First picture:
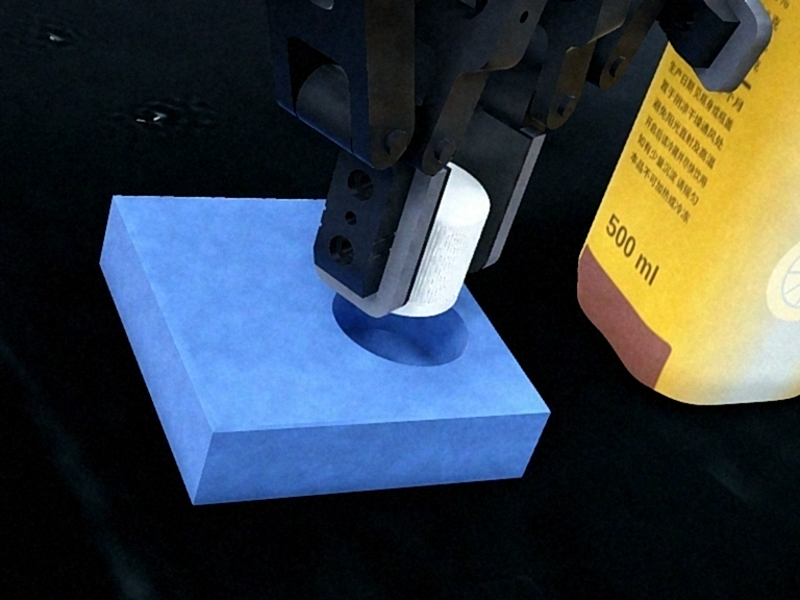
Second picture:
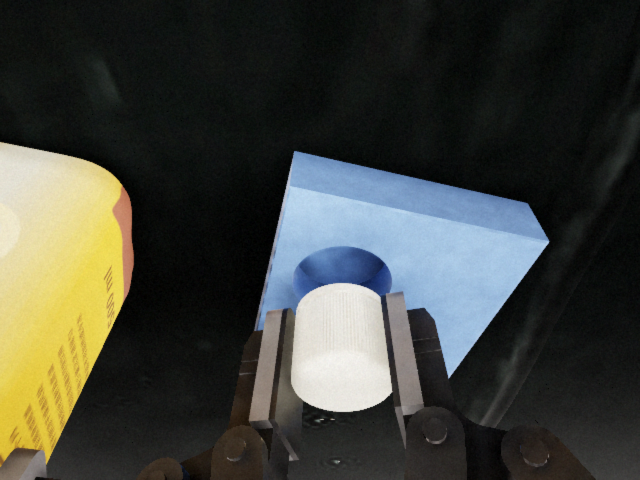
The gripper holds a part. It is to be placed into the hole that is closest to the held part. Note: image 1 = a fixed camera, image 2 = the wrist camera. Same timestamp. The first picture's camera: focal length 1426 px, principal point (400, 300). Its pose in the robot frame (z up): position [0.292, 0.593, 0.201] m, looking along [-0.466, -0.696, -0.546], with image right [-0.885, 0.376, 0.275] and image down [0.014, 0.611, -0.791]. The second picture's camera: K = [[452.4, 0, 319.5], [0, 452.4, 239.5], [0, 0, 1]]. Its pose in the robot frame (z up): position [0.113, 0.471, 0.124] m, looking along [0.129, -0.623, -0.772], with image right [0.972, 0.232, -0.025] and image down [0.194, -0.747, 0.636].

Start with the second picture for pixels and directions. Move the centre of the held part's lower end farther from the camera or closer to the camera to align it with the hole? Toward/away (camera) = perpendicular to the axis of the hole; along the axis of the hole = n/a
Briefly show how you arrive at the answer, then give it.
The second picture: leading end at (341, 315), hole at (341, 284)
The first picture: leading end at (396, 277), hole at (401, 320)
Let g be the gap along the axis, d the offset away from the second picture's camera, and s the offset to the right in the second picture
s ≈ -0.2 mm
In the second picture it looks 9.9 mm out along the axis: 0.71 g + 0.71 d = 9.9
In the first picture it looks -4.3 mm across the axis (right is positive): -0.77 d - 0.64 s = -4.3
Solving: g = 8.2 mm, d = 5.8 mm
=> closer

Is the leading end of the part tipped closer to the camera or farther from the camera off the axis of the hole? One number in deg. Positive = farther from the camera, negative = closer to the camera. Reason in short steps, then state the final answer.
Leading end at (341, 315)
20 mm back along its center line: (342, 369)
If it were straight, that would be at (342, 369)
The difference has a component of 0.1 px closer to the camera
At about 2.08 px/mm, that's 0.1 / 2.08 = 0.0 mm
Its back end leans asin(0.0 / 20) = 0° that way
=> 0
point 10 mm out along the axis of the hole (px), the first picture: (413, 285)
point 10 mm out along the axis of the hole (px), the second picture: (342, 307)
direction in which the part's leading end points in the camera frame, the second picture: [0.02, -0.63, 0.77]
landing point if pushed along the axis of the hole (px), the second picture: (341, 296)
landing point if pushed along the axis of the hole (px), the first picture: (386, 305)

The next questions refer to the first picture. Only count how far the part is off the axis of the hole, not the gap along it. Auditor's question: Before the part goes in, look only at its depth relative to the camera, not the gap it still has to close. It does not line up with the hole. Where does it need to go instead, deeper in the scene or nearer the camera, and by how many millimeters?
Nearer the camera, 3.9 mm

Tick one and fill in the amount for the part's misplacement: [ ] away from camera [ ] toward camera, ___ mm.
Away from camera, 3.9 mm
